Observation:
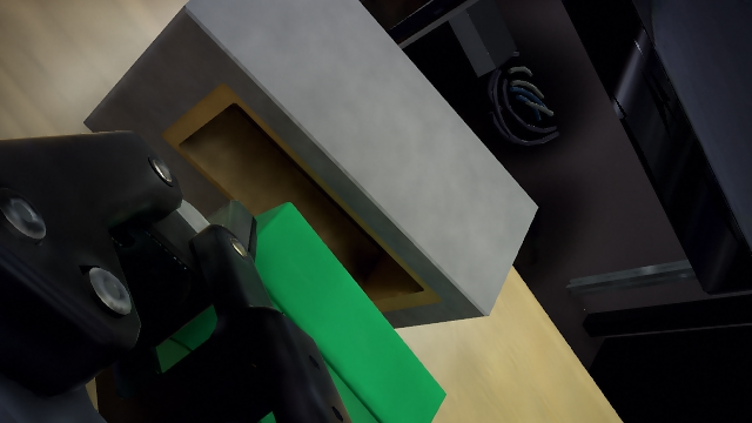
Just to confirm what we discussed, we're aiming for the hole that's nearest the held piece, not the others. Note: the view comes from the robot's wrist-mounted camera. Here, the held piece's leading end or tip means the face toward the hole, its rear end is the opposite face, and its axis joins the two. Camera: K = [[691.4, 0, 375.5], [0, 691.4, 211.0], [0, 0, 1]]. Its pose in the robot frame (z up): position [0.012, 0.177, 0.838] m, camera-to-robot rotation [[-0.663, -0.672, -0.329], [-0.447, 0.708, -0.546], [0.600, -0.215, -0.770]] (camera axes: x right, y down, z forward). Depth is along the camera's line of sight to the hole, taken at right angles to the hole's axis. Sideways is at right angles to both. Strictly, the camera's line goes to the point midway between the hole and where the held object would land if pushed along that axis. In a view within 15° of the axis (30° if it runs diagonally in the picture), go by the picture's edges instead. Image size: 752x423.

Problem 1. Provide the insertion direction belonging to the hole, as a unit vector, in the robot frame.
[0.00, -1.00, 0.00]
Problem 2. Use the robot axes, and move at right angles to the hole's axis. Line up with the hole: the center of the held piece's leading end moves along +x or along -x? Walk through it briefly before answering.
Move right ≈ -20.1 mm, along [-0.93, 0.00, 0.36]
Move to the far side ≈ -8.4 mm, along [-0.36, 0.00, -0.93]
x: -20.1 × -0.93 + -8.4 × -0.36 = 21.7 mm
Answer: +x
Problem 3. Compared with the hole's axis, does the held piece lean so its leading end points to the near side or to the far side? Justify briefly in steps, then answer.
Leading end at (333, 311)
10 mm back along its center line: (311, 340)
If it were straight, that would be at (313, 344)
The difference has a component of 1.6 px to the near side
At about 1.54 px/mm, that's 1.6 / 1.54 = 1.0 mm
Its rear end leans asin(1.0 / 10) = 6° that way, so its leading end points to the far side
Answer: far side
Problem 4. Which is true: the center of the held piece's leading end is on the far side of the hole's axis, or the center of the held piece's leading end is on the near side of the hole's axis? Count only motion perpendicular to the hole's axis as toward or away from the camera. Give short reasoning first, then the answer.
Leading end at (333, 311), hole at (300, 217)
Gap along the axis ≈ 12.7 mm
Pushed straight in, it lands at (357, 273)
Its miss has a component of 15.8 px to the far side
Scale that way ≈ 1.88 px/mm
Offset = 15.8 / 1.88 = 8.4 mm
Answer: far side
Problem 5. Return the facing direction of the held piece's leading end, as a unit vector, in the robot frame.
[-0.13, -0.99, -0.06]
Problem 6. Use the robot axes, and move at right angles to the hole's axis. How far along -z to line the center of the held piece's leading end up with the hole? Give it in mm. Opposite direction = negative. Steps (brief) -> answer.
Move right ≈ -20.1 mm, along [-0.93, 0.00, 0.36]
Move to the far side ≈ -8.4 mm, along [-0.36, 0.00, -0.93]
z: -20.1 × 0.36 + -8.4 × -0.93 = 0.6 mm
Answer: -0.6
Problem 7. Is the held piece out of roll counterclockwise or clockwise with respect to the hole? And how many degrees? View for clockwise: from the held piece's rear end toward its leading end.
clockwise, 1°
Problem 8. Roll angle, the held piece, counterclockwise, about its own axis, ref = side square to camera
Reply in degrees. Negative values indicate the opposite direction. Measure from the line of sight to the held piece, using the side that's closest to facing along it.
-23
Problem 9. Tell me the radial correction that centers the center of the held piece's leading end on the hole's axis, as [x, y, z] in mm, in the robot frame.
[21.8, 0.0, 0.6]
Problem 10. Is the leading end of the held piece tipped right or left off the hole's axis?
right
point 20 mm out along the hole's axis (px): (256, 277)
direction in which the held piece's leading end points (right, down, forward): [0.49, -0.60, 0.63]
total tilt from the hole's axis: 8°
